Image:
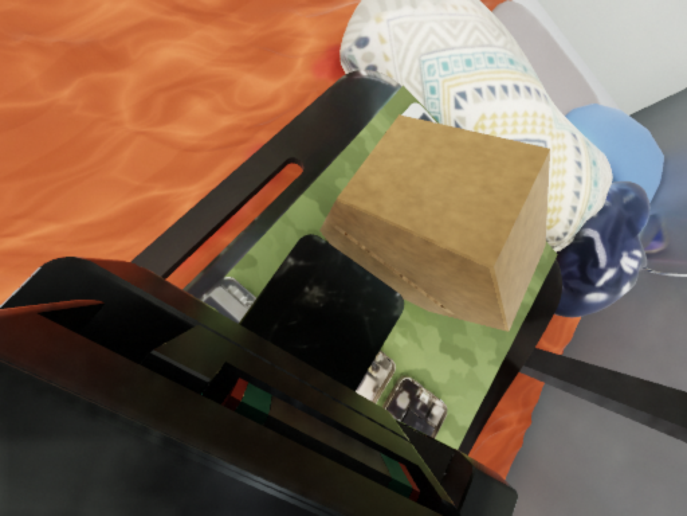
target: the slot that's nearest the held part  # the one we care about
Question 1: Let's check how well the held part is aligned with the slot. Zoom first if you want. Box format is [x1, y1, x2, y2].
[250, 110, 540, 400]
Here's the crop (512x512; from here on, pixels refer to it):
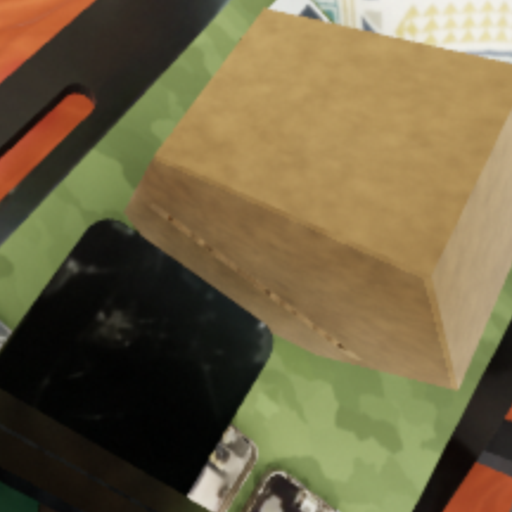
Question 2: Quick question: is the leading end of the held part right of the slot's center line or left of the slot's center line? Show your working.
Leading end at [196, 274], slot at [259, 286]
Gap along the axis ≈ 8.5 mm
Pushed straight in, it lands at [209, 253]
Its miss has a component of 59.7 px left
Scale that way ≈ 3.06 px/mm
Offset = 59.7 / 3.06 = 19.5 mm
=> Left
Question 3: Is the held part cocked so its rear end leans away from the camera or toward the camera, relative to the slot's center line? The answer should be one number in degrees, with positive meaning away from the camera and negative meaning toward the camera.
4
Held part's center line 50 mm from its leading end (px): [108, 408]
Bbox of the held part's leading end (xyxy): [112, 215, 272, 329]
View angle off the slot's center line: 73 degrees
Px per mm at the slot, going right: 3.1
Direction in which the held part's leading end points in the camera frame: [0.55, -0.82, 0.14]
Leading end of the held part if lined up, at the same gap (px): [246, 307]
